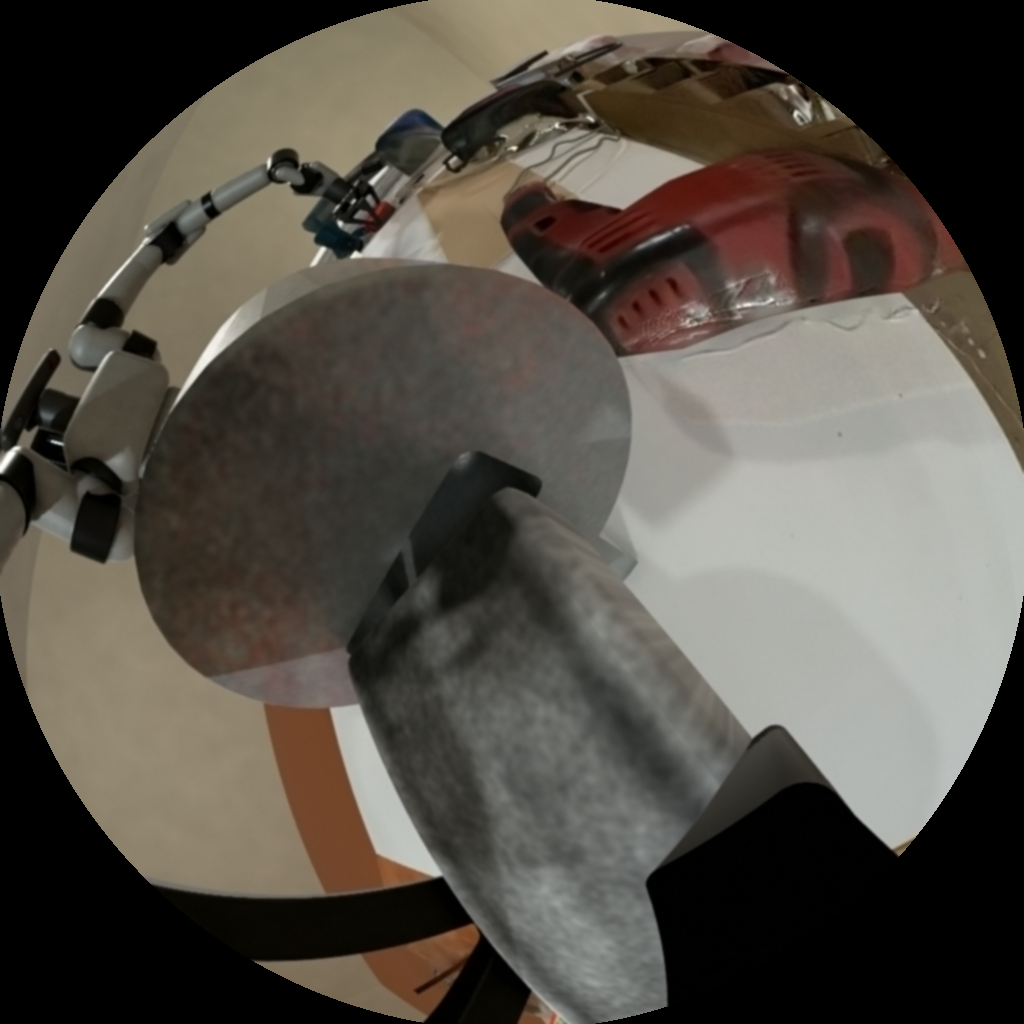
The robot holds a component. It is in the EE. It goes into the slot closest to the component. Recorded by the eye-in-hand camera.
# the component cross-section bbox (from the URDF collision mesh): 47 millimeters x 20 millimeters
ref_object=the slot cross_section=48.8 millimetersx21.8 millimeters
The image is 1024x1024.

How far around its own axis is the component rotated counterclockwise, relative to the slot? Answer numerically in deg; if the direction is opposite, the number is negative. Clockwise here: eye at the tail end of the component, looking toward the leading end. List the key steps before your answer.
Across its leading end, its midline runs from (381, 658) to (534, 498)
Matched to the slot, that would run from (392, 658) to (524, 493)
So it's rolled about 7° clockwise
Answer: -7
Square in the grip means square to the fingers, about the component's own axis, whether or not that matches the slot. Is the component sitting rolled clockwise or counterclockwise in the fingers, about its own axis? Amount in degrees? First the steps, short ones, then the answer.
Across its leading end, its midline runs from (381, 658) to (534, 498)
Square in the fingers, that would run from (391, 658) to (525, 493)
So it's rolled about 7° clockwise
Answer: 7° clockwise
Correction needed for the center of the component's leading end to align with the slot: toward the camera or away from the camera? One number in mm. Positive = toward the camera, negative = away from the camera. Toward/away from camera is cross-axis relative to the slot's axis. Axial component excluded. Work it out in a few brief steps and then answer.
Leading end at (446, 591), slot at (437, 575)
Gap along the axis ≈ 4.2 mm
Pushed straight in, it lands at (435, 574)
Its miss has a component of 1.3 px toward the camera
Scale that way ≈ 3.06 px/mm
Offset = 1.3 / 3.06 = 0.4 mm
Answer: -0.4
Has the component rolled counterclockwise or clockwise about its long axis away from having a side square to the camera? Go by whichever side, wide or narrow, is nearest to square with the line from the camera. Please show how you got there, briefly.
Across its leading end, its midline runs from (381, 658) to (534, 498)
Square to the camera, that would run from (336, 645) to (554, 534)
So it's rolled about 34° counterclockwise
Answer: Counterclockwise
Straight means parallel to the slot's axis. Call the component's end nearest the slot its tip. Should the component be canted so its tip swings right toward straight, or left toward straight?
Left
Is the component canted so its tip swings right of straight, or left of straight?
Right
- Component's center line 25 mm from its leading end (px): (517, 716)
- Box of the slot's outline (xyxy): [341, 444, 547, 655]
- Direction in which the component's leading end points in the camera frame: [-0.50, -0.64, 0.59]
